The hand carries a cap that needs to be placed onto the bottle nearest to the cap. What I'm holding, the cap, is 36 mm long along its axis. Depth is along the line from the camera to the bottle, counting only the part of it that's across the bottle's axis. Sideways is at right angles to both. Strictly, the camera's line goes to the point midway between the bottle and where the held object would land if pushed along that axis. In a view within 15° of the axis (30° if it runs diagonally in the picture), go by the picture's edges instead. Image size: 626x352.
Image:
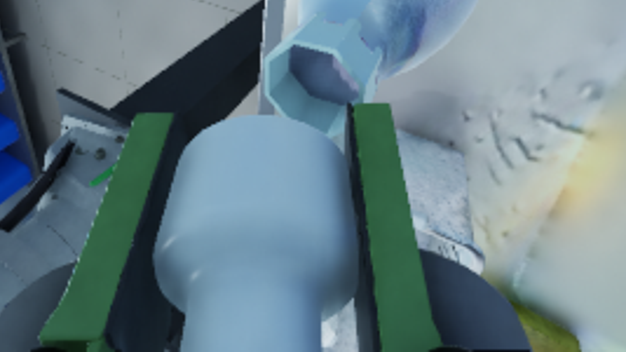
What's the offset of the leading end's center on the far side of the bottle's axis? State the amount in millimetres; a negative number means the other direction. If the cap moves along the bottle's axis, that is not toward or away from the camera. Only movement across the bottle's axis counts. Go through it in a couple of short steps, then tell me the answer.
Leading end at (264, 175), bottle at (310, 90)
Gap along the axis ≈ 26.7 mm
Pushed straight on, it lands at (312, 102)
Its miss has a component of 8.4 px away from the camera
Scale that way ≈ 2.95 px/mm
Offset = 8.4 / 2.95 = 2.8 mm
Answer: +2.8
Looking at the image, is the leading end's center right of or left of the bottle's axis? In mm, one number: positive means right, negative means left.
+2.1
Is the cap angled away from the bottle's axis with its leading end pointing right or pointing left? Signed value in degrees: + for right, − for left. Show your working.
Leading end at (264, 175)
20 mm back along its center line: (256, 279)
If it were straight, that would be at (206, 263)
The difference has a component of 51.2 px right
At about 6.45 px/mm, that's 51.2 / 6.45 = 7.9 mm
Its rear end leans asin(7.9 / 20) = 23° that way, so its leading end points left
Answer: -23
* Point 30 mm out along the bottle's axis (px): (252, 173)
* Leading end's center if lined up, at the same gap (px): (260, 162)
